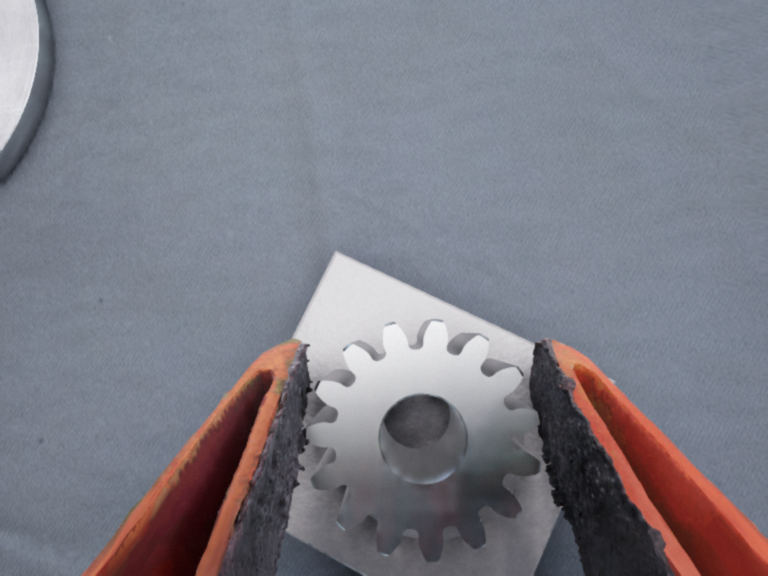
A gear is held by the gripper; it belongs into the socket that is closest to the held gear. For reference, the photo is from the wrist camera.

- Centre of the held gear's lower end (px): [416, 414]
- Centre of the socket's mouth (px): [429, 441]
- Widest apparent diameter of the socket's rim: 193 px
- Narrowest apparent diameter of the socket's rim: 184 px
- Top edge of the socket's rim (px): [428, 347]
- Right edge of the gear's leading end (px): [510, 413]
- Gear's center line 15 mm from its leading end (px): [419, 427]
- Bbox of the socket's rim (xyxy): [337, 348, 523, 540]
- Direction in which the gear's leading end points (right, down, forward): [0.02, 0.08, 1.00]
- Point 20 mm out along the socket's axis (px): [431, 457]
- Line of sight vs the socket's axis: 8.5°
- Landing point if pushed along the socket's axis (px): [416, 411]
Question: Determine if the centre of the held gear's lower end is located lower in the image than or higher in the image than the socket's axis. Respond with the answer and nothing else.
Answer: Higher
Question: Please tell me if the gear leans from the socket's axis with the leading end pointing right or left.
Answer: Left
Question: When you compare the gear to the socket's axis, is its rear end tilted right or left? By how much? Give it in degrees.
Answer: 3.2° right
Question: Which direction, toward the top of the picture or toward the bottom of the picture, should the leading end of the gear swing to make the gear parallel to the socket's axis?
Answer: Down
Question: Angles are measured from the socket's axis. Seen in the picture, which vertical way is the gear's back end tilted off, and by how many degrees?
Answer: Down, 3.9°
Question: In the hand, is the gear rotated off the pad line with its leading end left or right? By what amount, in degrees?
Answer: 0.1° left
